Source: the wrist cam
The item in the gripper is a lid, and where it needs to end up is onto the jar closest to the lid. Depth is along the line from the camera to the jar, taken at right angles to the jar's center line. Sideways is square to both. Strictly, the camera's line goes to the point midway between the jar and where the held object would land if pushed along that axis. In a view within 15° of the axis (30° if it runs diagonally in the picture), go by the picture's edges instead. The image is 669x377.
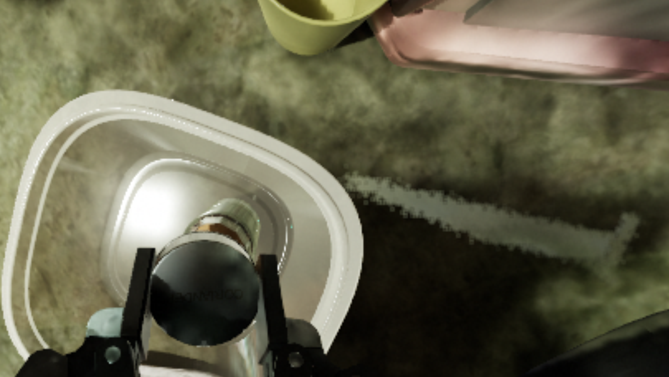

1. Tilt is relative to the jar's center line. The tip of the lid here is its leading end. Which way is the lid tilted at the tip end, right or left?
Left
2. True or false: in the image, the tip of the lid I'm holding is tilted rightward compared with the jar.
False
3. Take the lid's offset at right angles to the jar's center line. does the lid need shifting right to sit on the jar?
no
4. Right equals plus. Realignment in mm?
-2.6 mm
